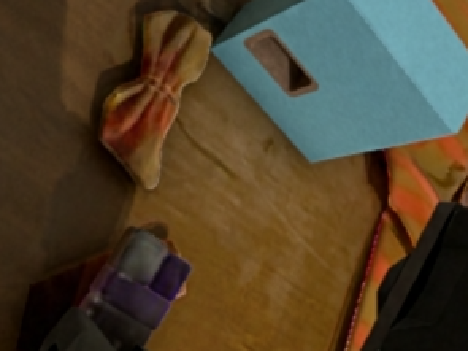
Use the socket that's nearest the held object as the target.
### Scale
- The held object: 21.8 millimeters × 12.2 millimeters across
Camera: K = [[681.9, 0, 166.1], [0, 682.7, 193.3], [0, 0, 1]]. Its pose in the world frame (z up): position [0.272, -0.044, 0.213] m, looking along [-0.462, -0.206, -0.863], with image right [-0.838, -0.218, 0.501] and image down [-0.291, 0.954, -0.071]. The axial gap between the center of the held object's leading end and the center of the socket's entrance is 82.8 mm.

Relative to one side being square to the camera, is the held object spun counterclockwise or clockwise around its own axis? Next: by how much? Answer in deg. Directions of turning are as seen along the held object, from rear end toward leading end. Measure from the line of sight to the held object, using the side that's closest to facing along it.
clockwise, 20°

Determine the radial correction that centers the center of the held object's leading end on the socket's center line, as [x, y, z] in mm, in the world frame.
[0.7, -0.4, -7.5]

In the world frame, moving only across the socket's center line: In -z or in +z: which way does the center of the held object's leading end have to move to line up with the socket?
-z

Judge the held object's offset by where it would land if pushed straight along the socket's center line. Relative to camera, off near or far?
Near

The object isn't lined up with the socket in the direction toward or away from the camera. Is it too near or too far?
Too near

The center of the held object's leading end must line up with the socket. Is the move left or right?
left

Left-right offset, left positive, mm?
-4 mm

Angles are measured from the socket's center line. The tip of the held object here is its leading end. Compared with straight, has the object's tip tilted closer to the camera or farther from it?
Closer to the camera.

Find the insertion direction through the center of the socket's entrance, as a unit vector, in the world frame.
[-0.43, -0.90, 0.00]

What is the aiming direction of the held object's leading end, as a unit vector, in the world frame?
[-0.25, -0.94, 0.22]

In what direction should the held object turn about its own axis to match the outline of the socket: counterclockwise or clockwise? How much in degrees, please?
clockwise, 2°
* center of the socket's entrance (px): (280, 64)
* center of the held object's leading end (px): (162, 242)
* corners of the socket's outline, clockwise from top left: (248, 45), (272, 34), (314, 83), (288, 92)
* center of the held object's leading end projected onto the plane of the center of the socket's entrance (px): (296, 61)
